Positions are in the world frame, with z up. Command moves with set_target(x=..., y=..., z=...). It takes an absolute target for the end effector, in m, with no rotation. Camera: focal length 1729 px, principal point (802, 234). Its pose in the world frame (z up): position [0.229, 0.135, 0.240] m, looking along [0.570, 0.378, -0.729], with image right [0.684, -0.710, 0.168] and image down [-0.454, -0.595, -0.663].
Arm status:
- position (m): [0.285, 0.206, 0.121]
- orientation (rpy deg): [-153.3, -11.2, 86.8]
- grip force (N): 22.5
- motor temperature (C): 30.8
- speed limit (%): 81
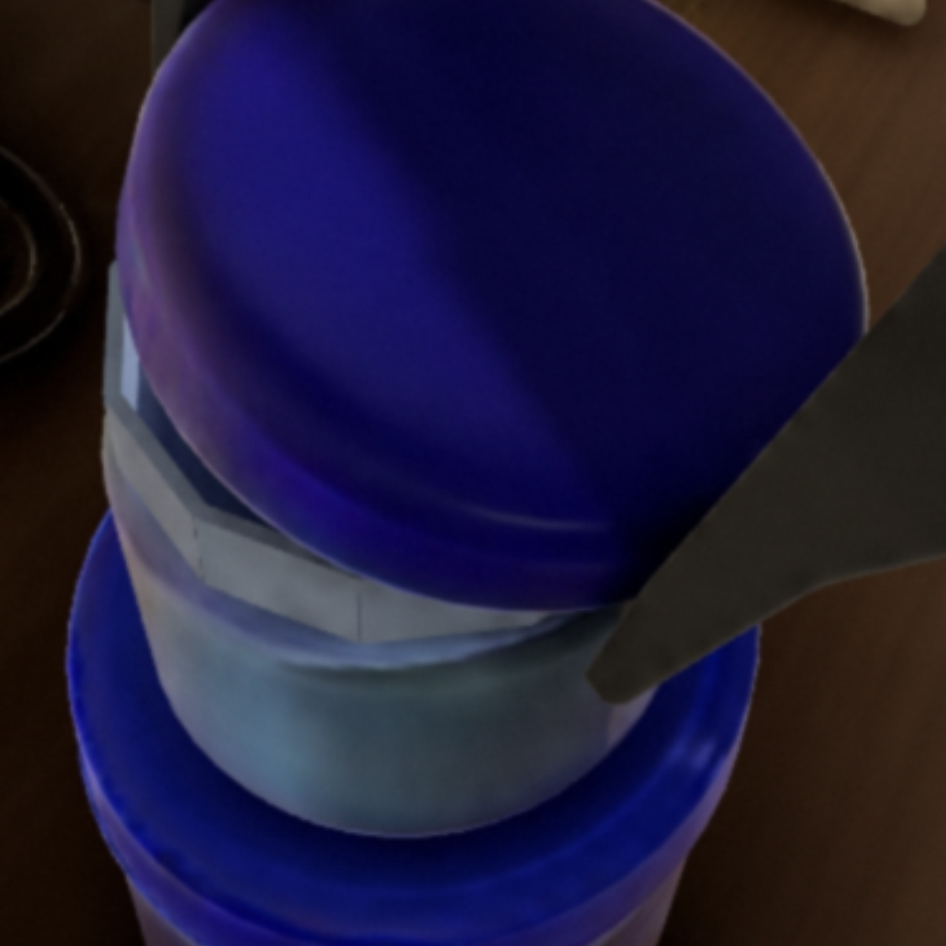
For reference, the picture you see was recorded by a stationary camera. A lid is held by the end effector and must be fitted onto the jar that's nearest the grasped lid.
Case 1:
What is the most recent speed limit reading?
81%

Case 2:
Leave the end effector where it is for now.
set_target(x=0.285, y=0.206, z=0.121)

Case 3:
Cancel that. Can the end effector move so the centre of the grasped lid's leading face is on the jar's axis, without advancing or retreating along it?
set_target(x=0.284, y=0.213, z=0.121)
